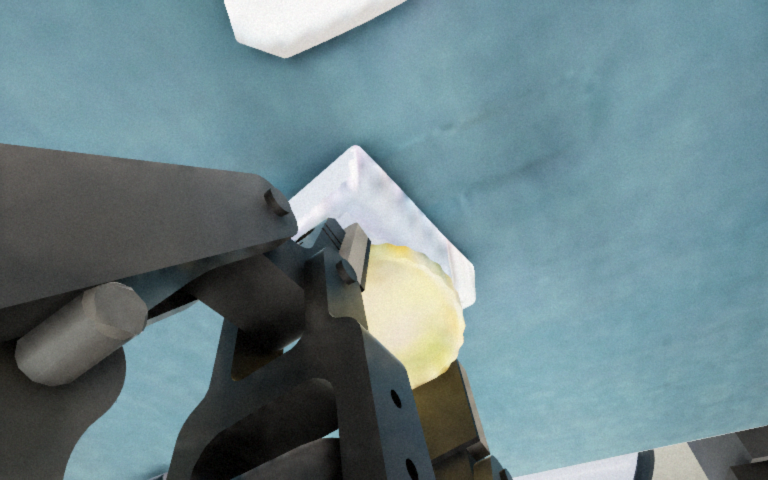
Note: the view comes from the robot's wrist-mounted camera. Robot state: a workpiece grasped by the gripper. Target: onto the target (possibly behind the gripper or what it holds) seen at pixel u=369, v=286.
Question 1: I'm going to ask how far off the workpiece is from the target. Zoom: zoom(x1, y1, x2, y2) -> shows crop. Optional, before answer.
zoom(230, 0, 700, 470)
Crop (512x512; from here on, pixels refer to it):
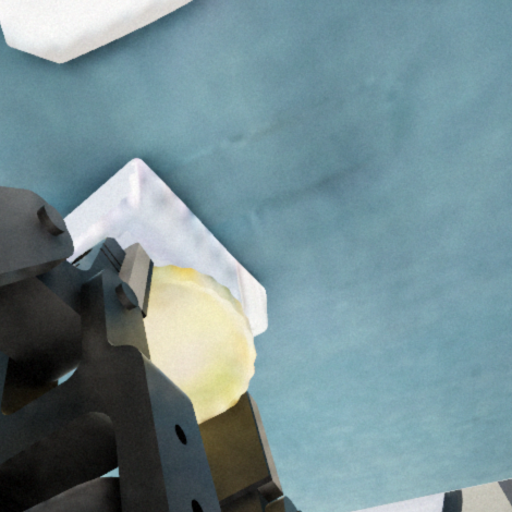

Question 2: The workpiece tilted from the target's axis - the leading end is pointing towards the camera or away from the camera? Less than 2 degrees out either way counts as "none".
away

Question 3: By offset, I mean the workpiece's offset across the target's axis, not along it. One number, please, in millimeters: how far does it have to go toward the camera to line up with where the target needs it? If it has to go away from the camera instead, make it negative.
-7.9 mm

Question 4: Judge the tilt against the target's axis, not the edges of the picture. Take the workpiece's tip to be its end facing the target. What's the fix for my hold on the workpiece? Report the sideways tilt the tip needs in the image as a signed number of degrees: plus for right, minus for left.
-6°

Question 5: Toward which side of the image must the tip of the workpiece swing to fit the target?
Left

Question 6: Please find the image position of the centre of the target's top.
[151, 312]

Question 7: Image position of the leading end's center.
[169, 339]

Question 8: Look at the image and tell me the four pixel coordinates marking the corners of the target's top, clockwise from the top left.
[18, 289], [132, 203], [270, 332], [165, 387]

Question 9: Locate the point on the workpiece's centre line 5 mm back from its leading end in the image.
[167, 348]

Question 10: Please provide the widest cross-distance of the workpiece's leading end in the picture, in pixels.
162 px

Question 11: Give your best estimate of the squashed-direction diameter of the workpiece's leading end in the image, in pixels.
141 px

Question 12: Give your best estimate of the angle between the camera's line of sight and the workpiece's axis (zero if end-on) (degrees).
31 degrees

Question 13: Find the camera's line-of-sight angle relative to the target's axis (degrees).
47 degrees

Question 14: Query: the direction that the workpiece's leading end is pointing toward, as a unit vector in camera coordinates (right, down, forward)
[0.08, -0.36, 0.93]

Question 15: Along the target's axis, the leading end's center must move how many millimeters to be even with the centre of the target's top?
18.4 mm

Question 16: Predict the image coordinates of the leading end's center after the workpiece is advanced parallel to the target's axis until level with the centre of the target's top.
[167, 295]

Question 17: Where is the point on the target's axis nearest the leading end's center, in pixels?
[152, 356]
